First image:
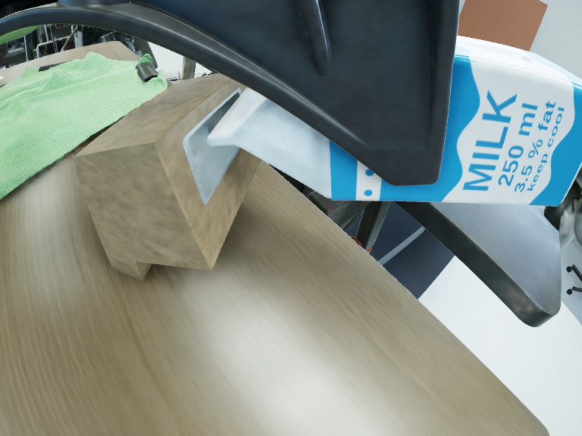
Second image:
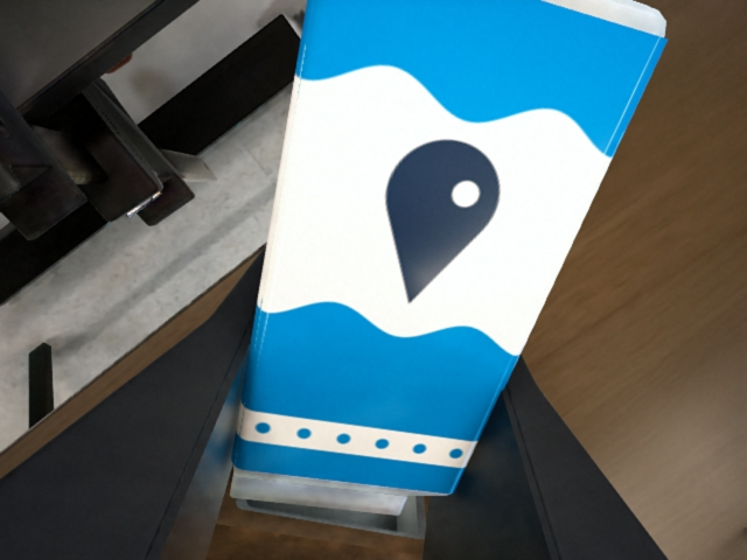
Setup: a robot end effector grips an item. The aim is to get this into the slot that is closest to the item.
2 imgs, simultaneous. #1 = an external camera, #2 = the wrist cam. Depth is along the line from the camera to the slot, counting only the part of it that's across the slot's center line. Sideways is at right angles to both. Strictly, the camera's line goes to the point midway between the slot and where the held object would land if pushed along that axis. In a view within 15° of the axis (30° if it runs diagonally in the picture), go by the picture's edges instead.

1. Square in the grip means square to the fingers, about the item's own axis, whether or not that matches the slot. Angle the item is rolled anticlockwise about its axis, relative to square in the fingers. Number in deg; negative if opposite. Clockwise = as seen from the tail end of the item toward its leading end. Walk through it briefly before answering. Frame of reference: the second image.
Across its leading end, its midline runs from (230, 495) to (398, 512)
Square in the fingers, that would run from (232, 489) to (398, 518)
So it's rolled about 5° anticlockwise
=> 5
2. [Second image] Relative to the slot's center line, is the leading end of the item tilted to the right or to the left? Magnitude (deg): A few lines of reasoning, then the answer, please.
Leading end at (316, 504)
50 mm back along its center line: (370, 318)
If it were straight, that would be at (375, 321)
The difference has a component of 5.2 px to the left
At about 5.6 px/mm, that's 5.2 / 5.6 = 0.9 mm
Its tail end leans asin(0.9 / 50) = 1° that way, so its leading end points to the right
=> 1° right
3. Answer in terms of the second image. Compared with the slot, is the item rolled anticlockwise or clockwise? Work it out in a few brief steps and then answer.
Across its leading end, its midline runs from (230, 495) to (398, 512)
Matched to the slot, that would run from (231, 491) to (398, 516)
So it's rolled about 4° anticlockwise
=> anticlockwise
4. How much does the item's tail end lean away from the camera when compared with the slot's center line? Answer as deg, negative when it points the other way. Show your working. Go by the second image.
If it were straight, the item would be seen about 39° from end-on
It's seen about 40° from end-on
Its tail end leans 40 - 39 = 1° further from the camera, so its leading end points nearer to the camera
=> 1
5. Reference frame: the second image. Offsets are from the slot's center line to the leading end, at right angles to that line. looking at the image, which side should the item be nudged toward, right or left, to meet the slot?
right
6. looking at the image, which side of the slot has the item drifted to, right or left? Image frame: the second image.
left
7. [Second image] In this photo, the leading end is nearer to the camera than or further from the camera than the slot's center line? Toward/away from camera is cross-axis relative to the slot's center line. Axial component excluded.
nearer
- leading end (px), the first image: (229, 111)
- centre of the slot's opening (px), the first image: (224, 136)
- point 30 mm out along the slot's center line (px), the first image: (324, 131)
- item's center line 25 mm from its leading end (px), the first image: (312, 105)
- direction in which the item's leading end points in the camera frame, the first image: [-0.98, -0.01, 0.18]
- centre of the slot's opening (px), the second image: (336, 488)
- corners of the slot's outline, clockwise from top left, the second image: (258, 446), (413, 473), (419, 535), (245, 507)
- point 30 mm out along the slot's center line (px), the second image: (368, 392)
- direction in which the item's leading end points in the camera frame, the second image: [-0.24, 0.85, 0.47]
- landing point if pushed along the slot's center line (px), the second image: (315, 509)
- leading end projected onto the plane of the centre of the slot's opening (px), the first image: (224, 111)
